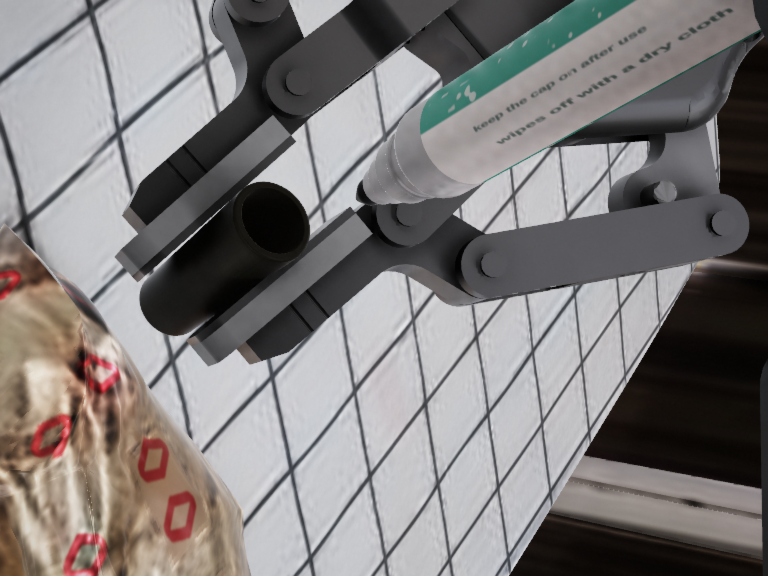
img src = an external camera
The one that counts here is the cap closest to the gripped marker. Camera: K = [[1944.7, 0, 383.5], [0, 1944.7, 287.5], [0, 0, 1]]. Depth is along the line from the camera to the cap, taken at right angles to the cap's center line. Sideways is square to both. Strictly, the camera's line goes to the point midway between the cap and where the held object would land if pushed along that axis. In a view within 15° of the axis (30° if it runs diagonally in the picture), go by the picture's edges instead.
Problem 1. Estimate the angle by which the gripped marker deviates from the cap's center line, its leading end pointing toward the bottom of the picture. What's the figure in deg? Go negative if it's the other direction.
-3
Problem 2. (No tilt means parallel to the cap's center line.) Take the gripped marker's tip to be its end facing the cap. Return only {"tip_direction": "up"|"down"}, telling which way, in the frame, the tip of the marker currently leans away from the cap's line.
{"tip_direction": "up"}
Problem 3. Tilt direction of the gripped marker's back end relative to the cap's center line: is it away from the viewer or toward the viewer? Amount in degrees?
toward, 10°
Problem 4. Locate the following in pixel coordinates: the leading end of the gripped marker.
[359, 198]
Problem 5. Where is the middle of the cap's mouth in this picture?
[273, 220]
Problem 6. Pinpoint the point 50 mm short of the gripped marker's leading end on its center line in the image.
[508, 108]
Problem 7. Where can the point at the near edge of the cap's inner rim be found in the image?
[251, 238]
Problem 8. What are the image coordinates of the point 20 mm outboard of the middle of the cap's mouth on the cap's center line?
[328, 175]
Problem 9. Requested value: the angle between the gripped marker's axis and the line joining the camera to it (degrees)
31°
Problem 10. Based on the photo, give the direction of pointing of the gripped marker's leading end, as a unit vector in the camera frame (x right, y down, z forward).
[-0.45, 0.23, 0.86]
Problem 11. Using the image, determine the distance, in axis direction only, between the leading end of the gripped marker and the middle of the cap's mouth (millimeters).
27.1 mm
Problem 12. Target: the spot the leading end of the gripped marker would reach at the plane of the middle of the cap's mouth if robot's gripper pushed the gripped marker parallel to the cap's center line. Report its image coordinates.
[282, 257]
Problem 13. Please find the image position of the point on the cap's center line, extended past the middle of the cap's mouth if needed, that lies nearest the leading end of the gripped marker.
[348, 159]
